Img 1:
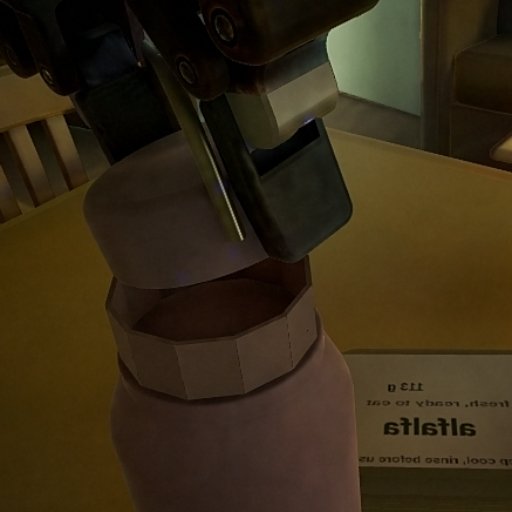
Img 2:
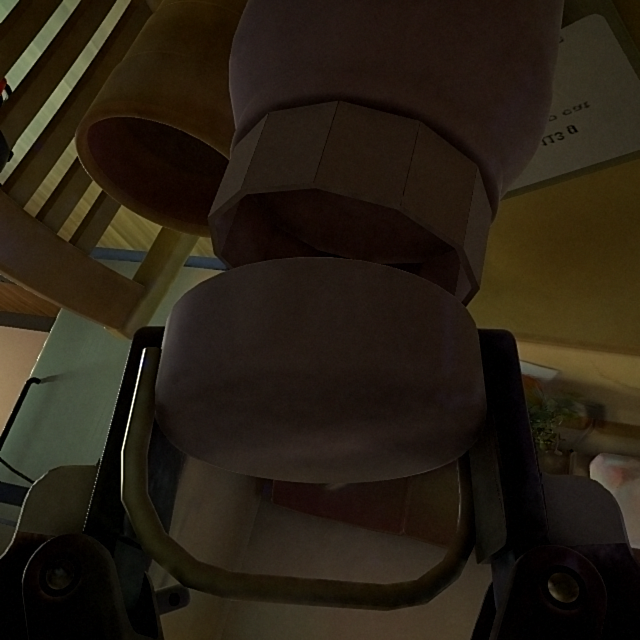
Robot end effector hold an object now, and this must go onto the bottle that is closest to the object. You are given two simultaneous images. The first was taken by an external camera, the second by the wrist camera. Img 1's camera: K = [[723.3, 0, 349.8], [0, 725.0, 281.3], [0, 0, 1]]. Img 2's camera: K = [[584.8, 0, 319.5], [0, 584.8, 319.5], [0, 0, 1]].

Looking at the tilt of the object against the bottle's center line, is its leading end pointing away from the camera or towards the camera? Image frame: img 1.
towards

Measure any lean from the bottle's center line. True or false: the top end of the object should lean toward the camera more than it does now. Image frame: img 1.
True

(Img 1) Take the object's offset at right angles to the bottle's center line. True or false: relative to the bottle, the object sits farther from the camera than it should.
True

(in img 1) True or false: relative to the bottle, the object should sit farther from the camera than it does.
False
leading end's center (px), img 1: [225, 224]
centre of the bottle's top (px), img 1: [210, 279]
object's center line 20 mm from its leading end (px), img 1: [194, 151]
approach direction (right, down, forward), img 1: [0.05, 0.82, 0.57]
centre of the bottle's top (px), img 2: [338, 270]
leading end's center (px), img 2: [321, 346]
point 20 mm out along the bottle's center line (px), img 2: [313, 365]
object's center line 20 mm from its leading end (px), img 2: [318, 445]
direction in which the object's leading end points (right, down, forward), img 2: [0.03, -0.86, 0.51]
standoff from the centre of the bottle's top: 13.7 mm
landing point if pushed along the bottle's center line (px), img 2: [337, 286]
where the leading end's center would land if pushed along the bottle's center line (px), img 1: [232, 269]

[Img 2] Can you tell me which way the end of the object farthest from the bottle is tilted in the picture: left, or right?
Right

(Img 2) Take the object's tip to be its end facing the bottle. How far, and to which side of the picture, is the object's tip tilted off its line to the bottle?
12° to the left

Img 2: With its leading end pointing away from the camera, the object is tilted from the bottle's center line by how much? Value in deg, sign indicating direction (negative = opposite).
8
